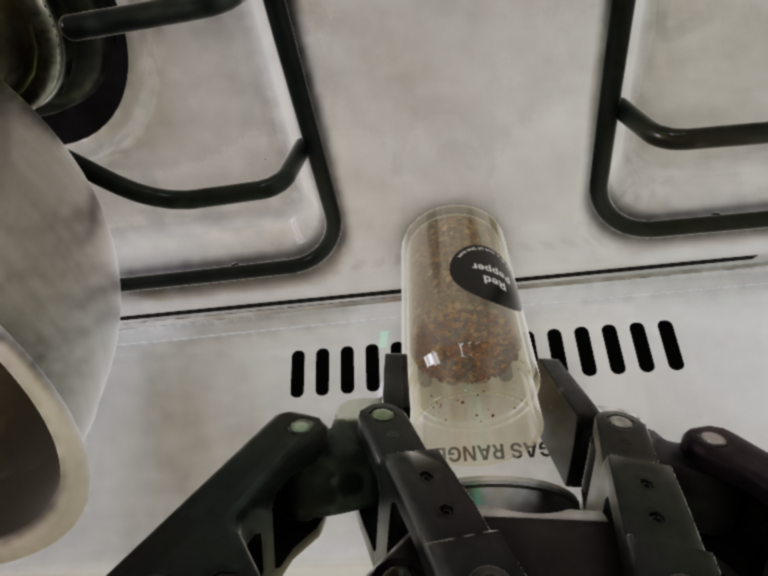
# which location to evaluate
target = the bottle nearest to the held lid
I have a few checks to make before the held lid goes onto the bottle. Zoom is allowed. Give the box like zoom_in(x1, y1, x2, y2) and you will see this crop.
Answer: zoom_in(290, 266, 600, 576)
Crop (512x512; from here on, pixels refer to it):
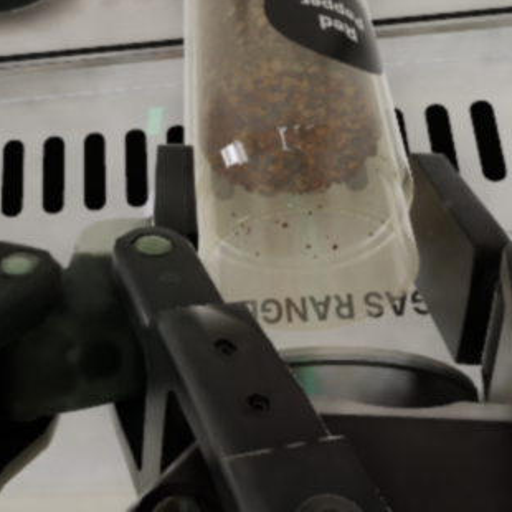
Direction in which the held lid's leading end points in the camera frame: [0.03, -0.76, 0.65]
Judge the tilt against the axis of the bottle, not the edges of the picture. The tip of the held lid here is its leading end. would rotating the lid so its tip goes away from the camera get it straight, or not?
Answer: yes
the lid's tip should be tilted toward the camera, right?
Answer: no
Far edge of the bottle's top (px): [314, 332]
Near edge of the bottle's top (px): [298, 204]
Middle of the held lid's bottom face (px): [324, 399]
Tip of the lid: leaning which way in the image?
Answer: Right
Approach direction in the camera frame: [0.02, -0.65, 0.76]
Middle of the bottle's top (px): [306, 273]
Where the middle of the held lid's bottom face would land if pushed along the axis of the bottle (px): [308, 273]
